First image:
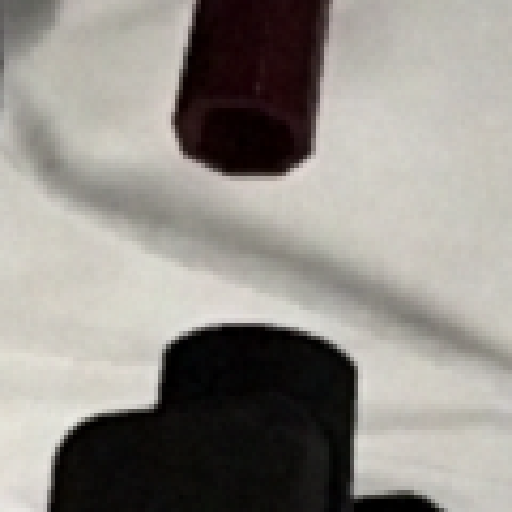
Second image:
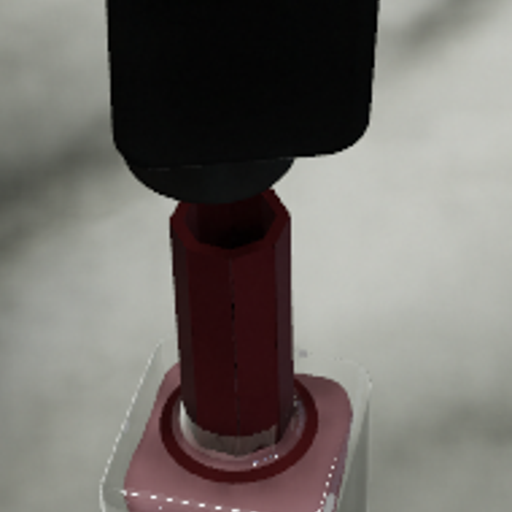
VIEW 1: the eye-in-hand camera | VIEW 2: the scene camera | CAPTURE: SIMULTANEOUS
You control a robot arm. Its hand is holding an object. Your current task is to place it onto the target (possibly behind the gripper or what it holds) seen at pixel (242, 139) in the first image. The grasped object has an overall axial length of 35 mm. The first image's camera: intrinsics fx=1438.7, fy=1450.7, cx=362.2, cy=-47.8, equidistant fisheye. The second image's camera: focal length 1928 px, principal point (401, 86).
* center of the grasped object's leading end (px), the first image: (260, 366)
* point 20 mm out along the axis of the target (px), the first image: (211, 342)
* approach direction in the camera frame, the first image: [0.07, -0.73, 0.68]
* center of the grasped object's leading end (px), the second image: (210, 145)
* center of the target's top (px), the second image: (229, 217)
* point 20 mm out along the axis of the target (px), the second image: (222, 68)
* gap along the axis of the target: 17.6 mm
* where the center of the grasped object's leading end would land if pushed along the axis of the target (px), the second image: (217, 277)
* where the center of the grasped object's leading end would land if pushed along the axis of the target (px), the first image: (281, 195)
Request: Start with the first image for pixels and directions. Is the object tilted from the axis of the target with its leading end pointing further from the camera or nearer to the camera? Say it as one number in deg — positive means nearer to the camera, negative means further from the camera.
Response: 0
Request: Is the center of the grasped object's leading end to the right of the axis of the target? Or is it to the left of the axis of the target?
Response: right
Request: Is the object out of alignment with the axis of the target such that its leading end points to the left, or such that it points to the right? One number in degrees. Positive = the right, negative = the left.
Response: -2
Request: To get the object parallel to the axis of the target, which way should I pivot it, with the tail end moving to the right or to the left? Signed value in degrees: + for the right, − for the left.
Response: -2
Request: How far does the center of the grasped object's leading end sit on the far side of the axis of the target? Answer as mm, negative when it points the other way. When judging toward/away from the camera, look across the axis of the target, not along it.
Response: 7.9
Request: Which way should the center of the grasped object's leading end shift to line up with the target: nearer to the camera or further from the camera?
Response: nearer
